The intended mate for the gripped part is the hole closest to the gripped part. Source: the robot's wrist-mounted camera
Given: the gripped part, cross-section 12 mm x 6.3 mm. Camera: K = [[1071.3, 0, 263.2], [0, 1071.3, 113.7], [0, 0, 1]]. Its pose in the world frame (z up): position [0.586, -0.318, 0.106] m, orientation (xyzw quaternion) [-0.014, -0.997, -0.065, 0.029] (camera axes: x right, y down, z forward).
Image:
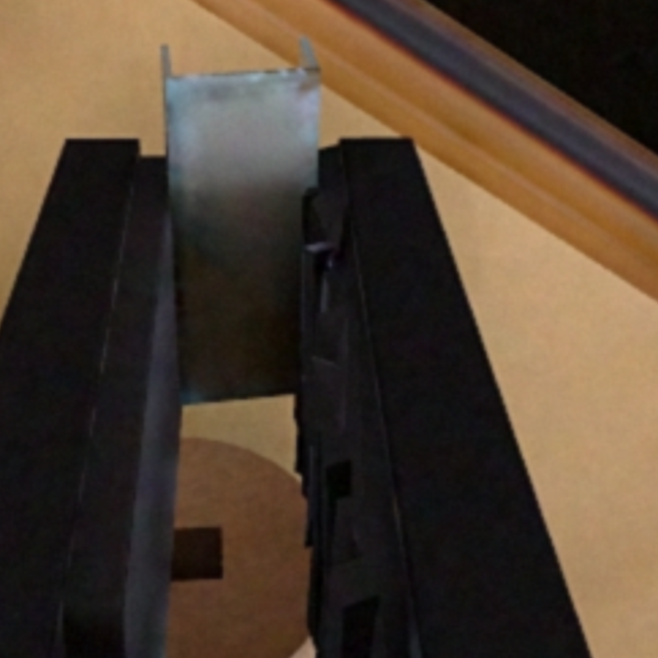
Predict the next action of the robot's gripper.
Swing the gripped part's back end 4.2° away from the camera, pivoting on its leading end. Turn it 4.1° clockwise, as seen from its back end. Move the gripped part 8.6 mm left and 2.7 mm away from the camera. Then slide it straight in.

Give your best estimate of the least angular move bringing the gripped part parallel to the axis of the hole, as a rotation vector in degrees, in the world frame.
[4, 0, 0]

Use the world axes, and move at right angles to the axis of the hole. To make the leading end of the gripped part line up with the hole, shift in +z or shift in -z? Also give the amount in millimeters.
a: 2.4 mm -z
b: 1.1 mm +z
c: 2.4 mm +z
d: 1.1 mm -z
a

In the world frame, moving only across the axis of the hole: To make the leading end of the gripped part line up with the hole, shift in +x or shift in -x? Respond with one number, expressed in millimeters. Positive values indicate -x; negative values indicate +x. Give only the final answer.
-8.6

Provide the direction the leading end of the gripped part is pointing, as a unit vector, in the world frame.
[0.00, 0.93, -0.36]

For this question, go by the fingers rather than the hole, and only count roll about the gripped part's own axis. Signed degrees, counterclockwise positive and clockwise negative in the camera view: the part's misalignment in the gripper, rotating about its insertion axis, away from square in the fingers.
7.0°

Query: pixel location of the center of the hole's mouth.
(161, 555)

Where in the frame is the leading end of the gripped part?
(241, 375)

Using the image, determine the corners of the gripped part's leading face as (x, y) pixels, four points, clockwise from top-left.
(175, 359), (299, 347), (310, 393), (180, 405)

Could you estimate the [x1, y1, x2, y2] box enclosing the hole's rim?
[97, 526, 223, 585]

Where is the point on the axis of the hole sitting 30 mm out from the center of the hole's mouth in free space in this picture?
(147, 316)

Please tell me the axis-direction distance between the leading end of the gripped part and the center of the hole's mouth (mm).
24.6 mm

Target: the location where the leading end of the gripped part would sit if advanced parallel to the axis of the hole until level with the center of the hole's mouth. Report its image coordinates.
(245, 569)
